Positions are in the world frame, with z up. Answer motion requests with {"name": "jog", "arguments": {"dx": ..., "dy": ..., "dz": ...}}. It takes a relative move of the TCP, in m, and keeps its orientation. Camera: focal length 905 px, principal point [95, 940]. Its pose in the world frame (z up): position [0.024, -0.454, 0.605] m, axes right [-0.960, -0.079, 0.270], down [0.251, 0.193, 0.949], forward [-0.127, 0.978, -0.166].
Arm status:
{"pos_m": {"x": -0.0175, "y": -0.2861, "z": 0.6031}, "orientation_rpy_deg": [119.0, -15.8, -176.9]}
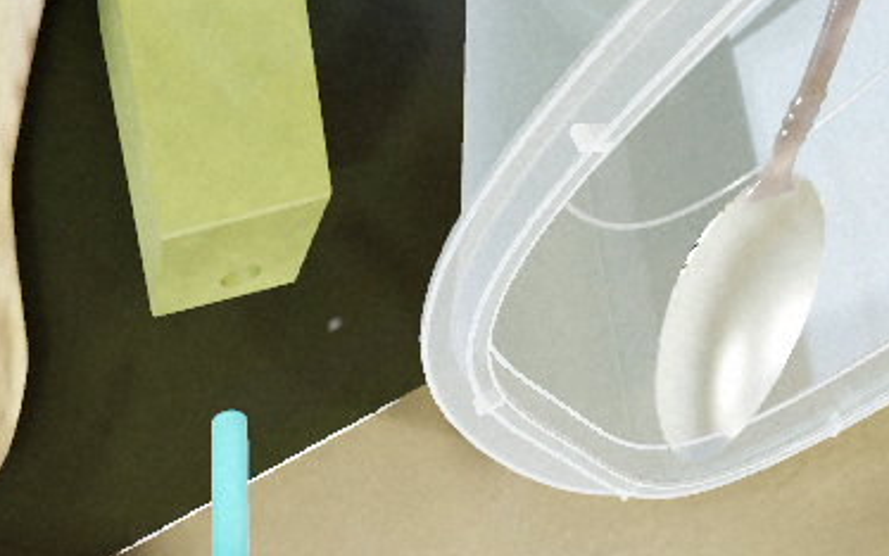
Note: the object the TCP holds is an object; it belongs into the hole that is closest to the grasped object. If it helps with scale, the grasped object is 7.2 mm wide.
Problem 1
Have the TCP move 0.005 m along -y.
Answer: {"name": "jog", "arguments": {"dx": 0.0000, "dy": -0.0050, "dz": 0.0000}}
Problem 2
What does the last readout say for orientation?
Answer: [119.0, -15.8, -176.9]
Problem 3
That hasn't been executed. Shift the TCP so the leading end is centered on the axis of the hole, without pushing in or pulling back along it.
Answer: {"name": "jog", "arguments": {"dx": -0.0064, "dy": -0.0018, "dz": 0.0008}}
